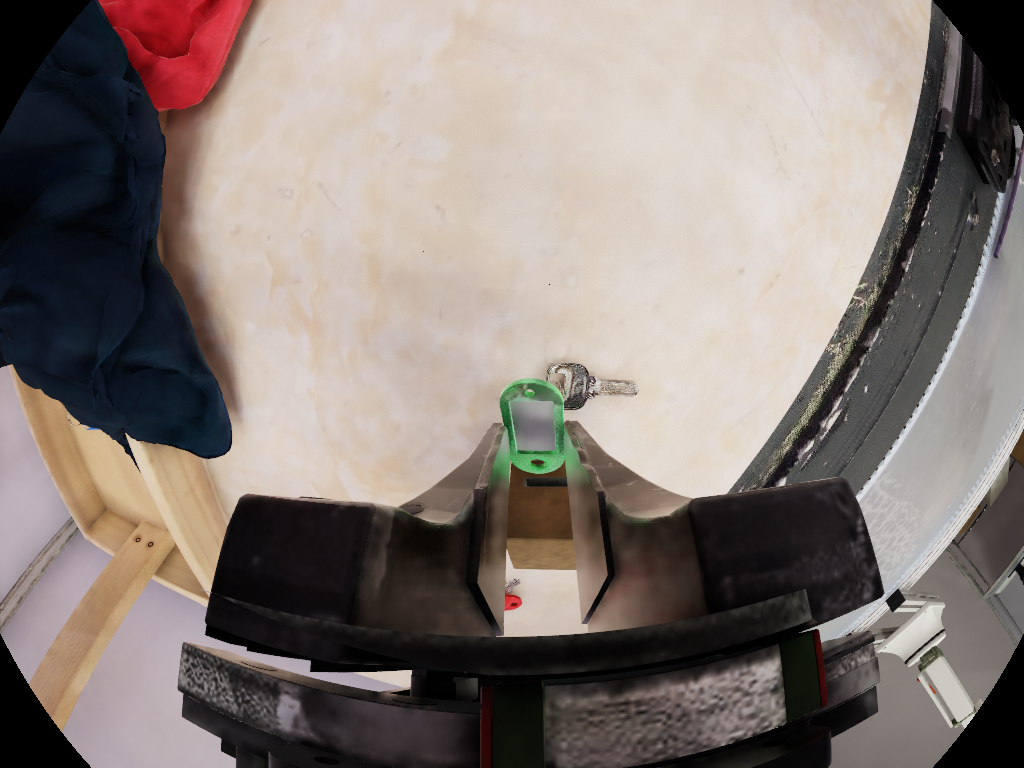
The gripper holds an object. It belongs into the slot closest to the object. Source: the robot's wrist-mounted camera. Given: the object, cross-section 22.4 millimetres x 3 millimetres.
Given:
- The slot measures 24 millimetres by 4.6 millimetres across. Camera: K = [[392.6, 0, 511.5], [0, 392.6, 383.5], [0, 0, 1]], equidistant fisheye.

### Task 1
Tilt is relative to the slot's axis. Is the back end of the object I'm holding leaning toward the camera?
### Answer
No.

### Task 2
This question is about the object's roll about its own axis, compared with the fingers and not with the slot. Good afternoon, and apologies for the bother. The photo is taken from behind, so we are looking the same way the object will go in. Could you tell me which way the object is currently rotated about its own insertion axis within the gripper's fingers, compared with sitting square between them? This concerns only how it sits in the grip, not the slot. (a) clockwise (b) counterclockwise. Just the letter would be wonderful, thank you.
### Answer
a

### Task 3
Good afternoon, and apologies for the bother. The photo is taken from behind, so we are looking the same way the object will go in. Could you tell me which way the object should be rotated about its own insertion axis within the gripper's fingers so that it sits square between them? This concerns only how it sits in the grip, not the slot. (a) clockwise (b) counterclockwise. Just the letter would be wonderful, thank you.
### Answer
b

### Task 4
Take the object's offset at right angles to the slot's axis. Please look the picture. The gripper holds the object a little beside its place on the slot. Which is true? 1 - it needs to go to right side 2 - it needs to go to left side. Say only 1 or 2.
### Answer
1

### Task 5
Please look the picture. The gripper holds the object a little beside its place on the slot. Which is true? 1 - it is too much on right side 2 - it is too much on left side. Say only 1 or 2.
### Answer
2

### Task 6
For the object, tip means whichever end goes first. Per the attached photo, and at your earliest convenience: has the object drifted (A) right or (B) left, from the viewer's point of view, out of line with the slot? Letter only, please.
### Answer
B

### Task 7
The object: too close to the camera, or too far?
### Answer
Too close
